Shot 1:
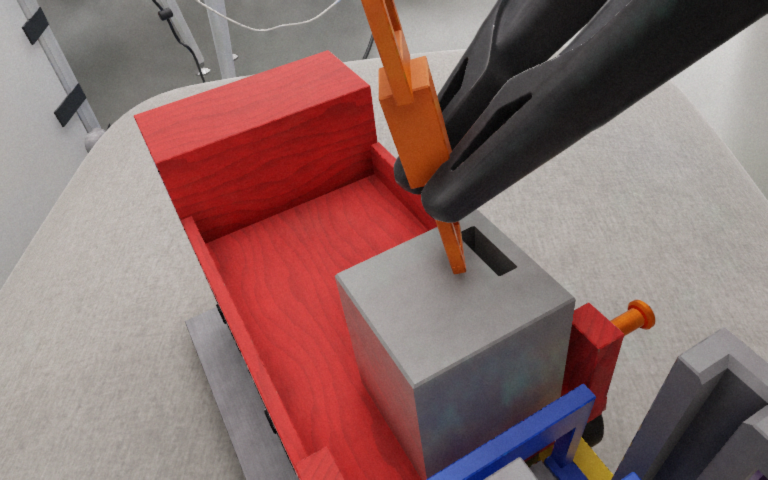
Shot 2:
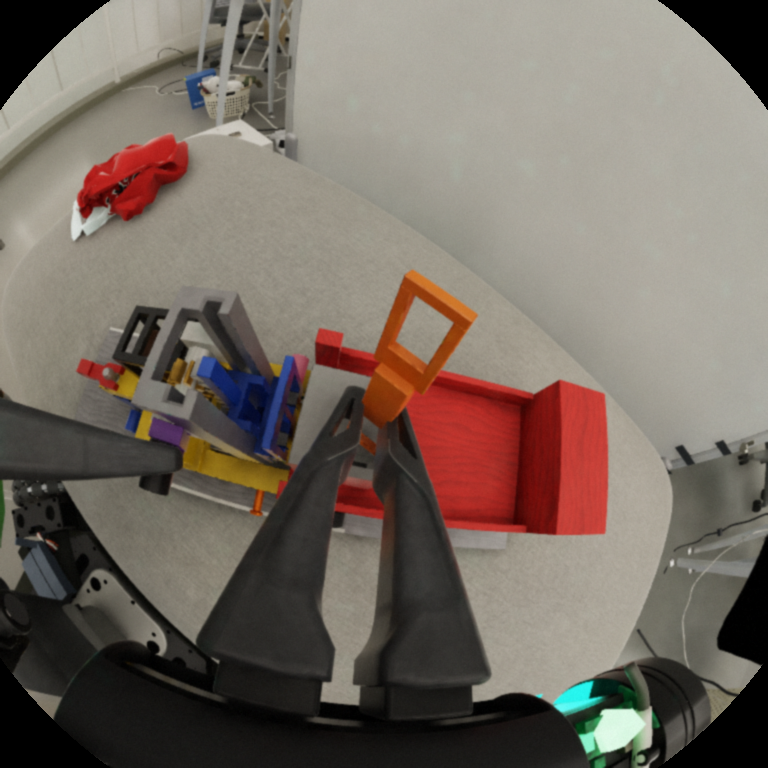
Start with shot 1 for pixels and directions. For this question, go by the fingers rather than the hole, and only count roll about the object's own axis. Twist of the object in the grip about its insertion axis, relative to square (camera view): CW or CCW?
CW

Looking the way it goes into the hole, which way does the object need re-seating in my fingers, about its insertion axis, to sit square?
Counterclockwise

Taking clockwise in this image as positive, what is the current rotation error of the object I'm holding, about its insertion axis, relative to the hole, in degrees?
+29°

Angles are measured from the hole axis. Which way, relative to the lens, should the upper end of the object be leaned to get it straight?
Away from the lens

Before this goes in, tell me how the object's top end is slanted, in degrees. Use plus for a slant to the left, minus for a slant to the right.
+10°

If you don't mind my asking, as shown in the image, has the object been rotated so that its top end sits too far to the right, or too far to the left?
Its top end sits 10° too far to the left.

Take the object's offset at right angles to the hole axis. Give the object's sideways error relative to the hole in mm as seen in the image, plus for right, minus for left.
-6.6 mm

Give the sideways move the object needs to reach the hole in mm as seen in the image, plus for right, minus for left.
+6.6 mm

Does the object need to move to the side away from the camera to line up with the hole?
Yes
